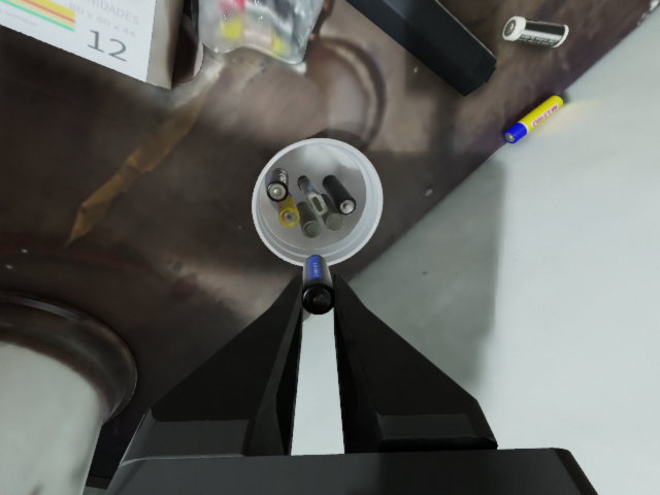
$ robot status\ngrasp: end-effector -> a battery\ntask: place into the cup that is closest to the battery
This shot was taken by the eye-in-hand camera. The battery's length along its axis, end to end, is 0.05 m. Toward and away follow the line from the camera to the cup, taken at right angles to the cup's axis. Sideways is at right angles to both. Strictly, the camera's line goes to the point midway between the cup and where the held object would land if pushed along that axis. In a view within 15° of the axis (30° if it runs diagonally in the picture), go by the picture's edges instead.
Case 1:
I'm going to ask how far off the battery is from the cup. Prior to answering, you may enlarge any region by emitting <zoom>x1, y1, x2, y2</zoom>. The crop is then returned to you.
<zoom>140, 100, 450, 410</zoom>
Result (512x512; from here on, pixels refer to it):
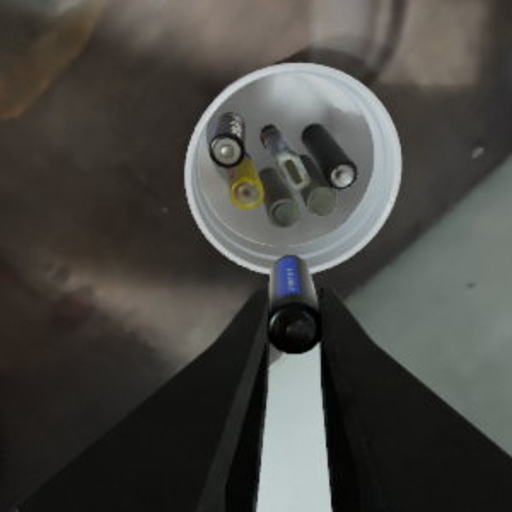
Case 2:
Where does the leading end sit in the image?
[290, 273]
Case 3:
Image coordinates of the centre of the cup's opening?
[299, 180]
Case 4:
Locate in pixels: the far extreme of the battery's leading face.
[298, 291]
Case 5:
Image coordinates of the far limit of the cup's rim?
[334, 261]
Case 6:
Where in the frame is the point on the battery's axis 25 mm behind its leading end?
[292, 297]
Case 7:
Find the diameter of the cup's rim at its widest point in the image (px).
208
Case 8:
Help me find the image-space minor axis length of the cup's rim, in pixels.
195
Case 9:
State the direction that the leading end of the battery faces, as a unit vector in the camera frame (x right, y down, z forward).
[-0.08, -0.22, 0.97]
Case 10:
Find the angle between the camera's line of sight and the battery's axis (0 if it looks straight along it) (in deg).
17
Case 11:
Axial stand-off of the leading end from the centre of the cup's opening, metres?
0.0207 m
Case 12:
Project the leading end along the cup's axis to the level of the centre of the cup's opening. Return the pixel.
[280, 248]
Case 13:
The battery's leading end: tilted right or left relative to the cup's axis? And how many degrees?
2° right
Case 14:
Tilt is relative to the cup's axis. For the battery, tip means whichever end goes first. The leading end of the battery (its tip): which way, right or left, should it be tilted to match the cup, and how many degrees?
Left, 2°
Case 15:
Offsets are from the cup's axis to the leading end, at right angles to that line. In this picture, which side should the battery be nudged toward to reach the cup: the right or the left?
It should be nudged toward the right.
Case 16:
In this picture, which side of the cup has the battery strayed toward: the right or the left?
It has strayed toward the left.
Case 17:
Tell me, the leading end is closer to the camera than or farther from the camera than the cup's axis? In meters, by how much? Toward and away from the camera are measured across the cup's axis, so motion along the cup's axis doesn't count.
0.0226 m farther
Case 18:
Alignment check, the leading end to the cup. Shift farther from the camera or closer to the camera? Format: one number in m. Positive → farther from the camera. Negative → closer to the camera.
-0.0226
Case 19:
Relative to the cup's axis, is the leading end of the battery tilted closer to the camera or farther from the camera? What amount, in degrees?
16° farther
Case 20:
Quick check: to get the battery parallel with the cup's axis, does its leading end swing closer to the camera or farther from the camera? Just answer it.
Closer
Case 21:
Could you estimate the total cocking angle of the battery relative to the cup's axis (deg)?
16
